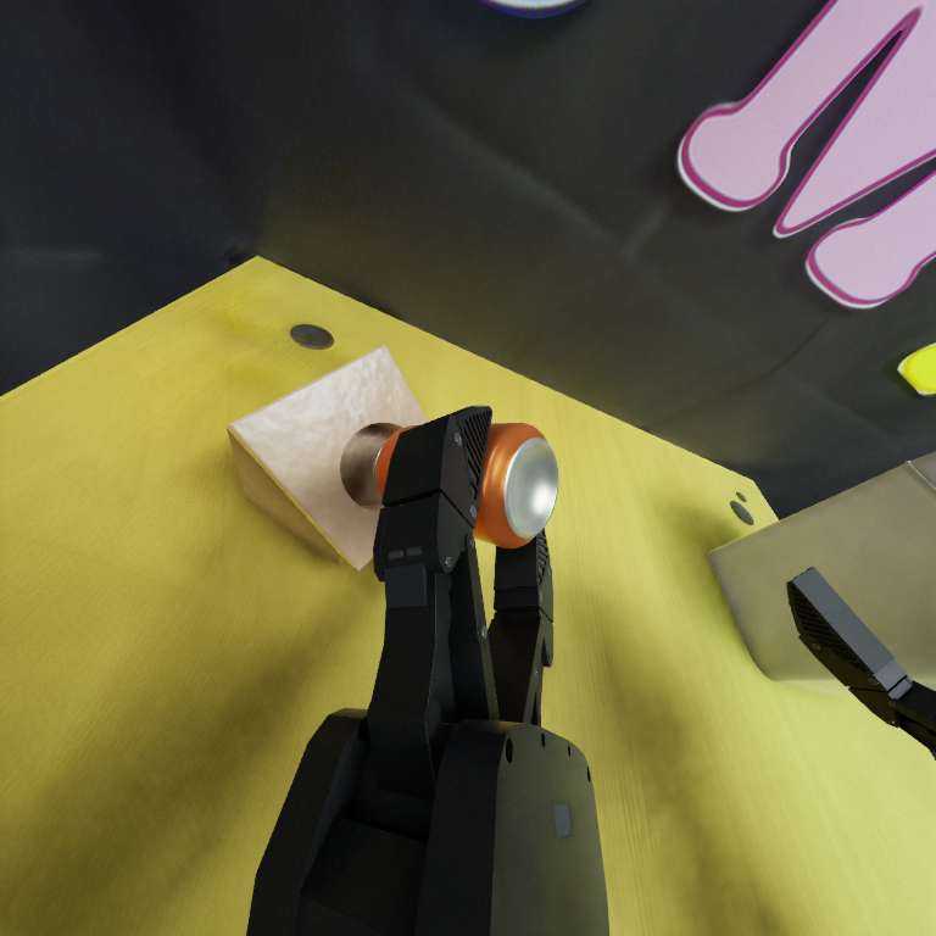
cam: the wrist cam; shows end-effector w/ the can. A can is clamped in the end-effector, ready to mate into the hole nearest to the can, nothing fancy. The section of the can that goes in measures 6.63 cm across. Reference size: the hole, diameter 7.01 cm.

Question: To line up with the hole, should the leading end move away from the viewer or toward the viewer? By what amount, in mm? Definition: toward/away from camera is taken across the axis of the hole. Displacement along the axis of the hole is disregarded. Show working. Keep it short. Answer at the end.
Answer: Leading end at (404, 469), hole at (386, 467)
Gap along the axis ≈ 14.5 mm
Pushed straight in, it lands at (395, 468)
Its miss has a component of 9.4 px away from the viewer
Scale that way ≈ 1.16 px/mm
Offset = 9.4 / 1.16 = 8.1 mm
Answer: Toward, 8.1 mm

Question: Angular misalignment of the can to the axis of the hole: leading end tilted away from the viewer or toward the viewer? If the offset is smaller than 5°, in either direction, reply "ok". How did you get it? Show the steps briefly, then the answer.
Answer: Leading end at (404, 469)
50 mm back along its center line: (448, 475)
If it were straight, that would be at (442, 473)
The difference has a component of 7.2 px away from the viewer
At about 1.25 px/mm, that's 7.2 / 1.25 = 5.8 mm
Its back end leans asin(5.8 / 50) = 7° that way, so its leading end points toward the viewer
Answer: Toward

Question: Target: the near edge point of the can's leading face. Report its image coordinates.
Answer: (372, 465)

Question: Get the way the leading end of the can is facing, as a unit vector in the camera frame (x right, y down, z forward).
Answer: [-0.72, -0.08, 0.68]
